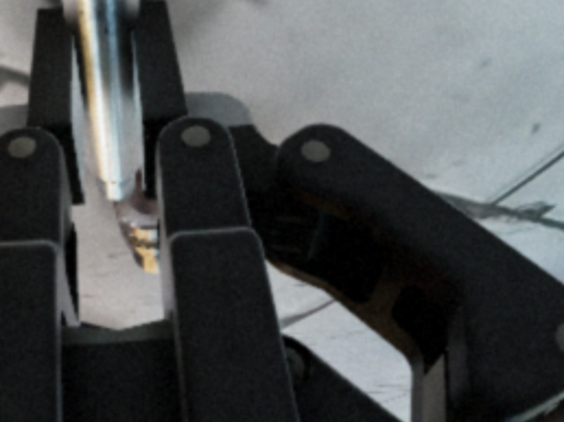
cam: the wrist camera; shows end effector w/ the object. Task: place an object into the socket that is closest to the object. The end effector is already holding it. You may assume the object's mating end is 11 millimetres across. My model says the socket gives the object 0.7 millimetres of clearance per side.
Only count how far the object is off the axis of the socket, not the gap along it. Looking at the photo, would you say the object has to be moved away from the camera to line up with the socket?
No
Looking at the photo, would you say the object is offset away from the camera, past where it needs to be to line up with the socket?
Yes
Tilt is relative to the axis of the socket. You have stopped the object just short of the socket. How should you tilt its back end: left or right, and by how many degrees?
Left, 4.7°
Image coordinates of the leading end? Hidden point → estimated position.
(116, 183)
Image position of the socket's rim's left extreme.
(128, 200)
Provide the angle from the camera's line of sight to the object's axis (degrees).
31.3 degrees
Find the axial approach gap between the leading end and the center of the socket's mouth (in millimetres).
5.5 mm
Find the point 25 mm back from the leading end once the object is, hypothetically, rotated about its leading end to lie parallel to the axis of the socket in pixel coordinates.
(103, 132)
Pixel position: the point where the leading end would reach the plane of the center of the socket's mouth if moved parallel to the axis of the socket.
(118, 192)
